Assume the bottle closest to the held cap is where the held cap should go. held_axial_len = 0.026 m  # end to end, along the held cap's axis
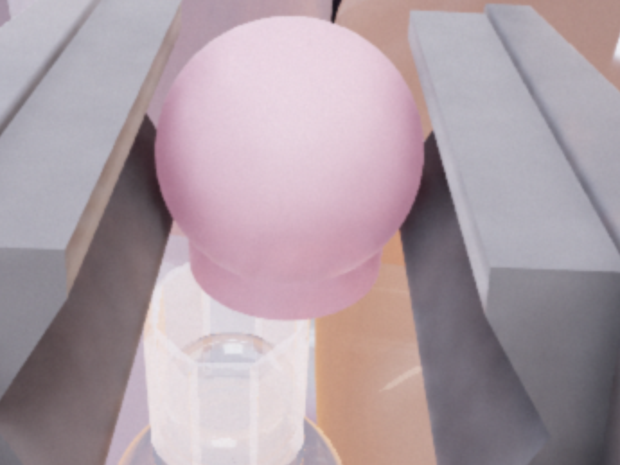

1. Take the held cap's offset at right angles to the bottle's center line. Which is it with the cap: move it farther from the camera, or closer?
Move it farther from the camera, 3 mm.
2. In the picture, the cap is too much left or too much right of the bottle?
Too much right
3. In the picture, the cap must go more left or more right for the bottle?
More left
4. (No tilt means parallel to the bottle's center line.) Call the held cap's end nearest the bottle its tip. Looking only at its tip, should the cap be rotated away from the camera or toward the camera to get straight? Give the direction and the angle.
Away from the camera, 8°
